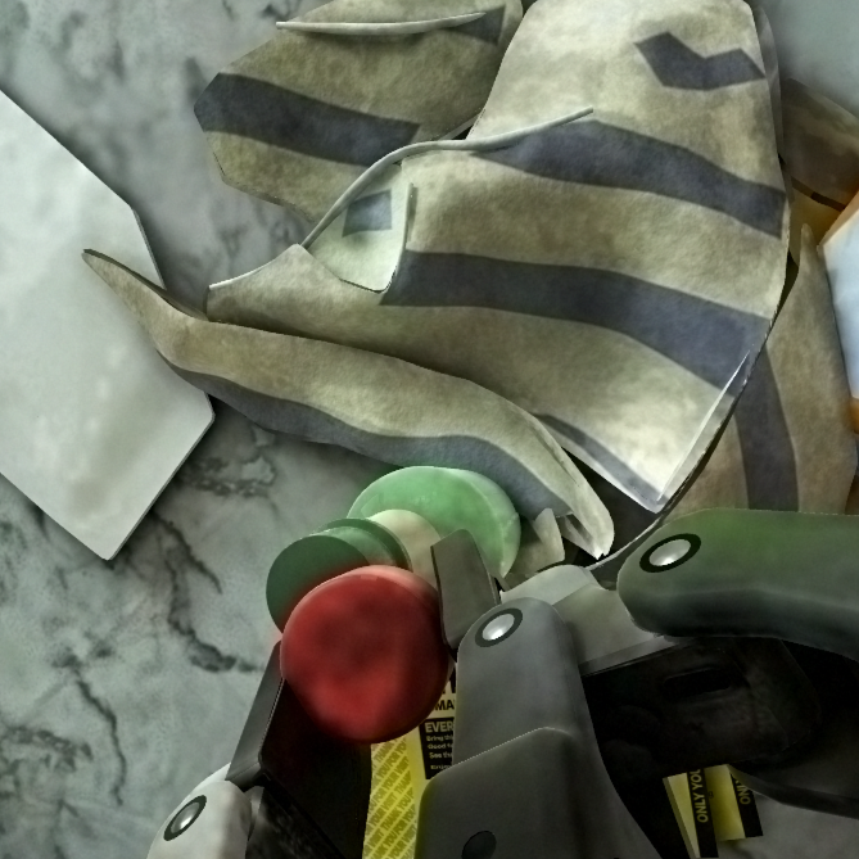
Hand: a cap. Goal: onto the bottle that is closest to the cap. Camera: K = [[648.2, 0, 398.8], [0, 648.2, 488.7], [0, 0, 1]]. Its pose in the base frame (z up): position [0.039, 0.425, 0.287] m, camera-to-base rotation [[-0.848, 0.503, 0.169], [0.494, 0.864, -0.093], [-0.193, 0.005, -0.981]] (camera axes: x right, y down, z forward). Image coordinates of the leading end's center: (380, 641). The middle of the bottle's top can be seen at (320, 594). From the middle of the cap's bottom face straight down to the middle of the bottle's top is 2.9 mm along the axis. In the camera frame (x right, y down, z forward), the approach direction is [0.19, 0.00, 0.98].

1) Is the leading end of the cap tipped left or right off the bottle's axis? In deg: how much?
0.0°
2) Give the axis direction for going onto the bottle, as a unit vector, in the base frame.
[0.00, 0.00, -1.00]
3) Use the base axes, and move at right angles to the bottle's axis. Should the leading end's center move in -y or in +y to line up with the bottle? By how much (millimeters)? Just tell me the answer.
11.9 mm -y
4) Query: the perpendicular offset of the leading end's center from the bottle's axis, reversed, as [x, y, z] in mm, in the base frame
[6.3, -11.9, 0.0]
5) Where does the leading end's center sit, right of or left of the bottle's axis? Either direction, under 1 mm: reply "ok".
right
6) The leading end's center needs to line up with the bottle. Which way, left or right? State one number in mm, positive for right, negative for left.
-11.4
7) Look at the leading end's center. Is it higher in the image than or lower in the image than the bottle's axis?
lower
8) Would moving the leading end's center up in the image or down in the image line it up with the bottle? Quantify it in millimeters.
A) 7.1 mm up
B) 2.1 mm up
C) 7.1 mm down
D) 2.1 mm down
A
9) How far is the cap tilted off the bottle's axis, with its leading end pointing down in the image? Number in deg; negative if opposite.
0.2
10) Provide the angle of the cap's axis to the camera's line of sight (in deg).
18.4
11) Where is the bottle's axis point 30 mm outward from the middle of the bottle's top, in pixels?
(249, 631)
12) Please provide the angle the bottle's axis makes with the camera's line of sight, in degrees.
20.3
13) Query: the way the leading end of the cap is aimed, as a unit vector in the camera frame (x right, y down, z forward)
[0.19, 0.00, 0.98]
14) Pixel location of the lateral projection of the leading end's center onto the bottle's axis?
(315, 597)
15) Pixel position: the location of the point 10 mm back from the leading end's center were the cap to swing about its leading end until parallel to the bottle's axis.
(365, 656)
